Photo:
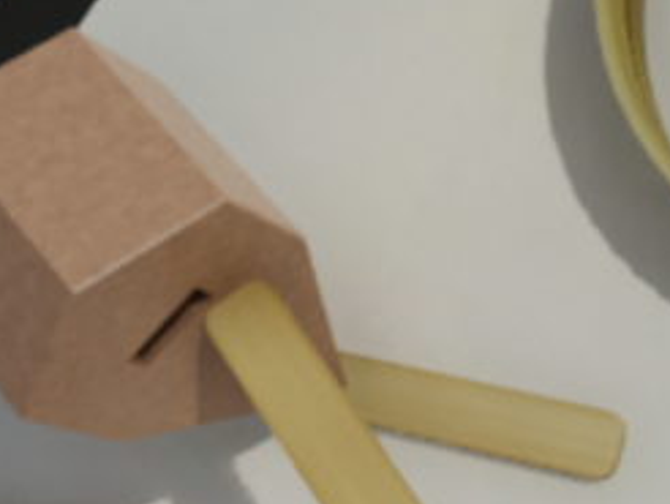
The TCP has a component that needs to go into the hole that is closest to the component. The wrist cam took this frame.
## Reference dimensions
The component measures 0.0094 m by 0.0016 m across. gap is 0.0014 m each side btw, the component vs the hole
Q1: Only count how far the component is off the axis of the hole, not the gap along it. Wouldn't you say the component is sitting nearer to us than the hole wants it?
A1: No

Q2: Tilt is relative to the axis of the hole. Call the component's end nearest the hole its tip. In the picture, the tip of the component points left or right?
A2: right

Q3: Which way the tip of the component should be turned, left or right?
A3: It should be turned to the left.

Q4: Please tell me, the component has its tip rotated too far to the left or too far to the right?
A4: Too far to the right.

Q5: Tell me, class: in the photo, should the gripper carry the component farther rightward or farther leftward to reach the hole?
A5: It should carry it farther leftward.

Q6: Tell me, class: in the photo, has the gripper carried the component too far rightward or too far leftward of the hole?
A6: It has carried it too far rightward.

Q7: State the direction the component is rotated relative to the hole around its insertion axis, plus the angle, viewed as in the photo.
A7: clockwise, 13°

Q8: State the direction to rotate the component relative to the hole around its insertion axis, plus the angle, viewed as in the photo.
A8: counterclockwise, 13°

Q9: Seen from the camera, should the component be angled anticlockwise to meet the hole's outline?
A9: Yes
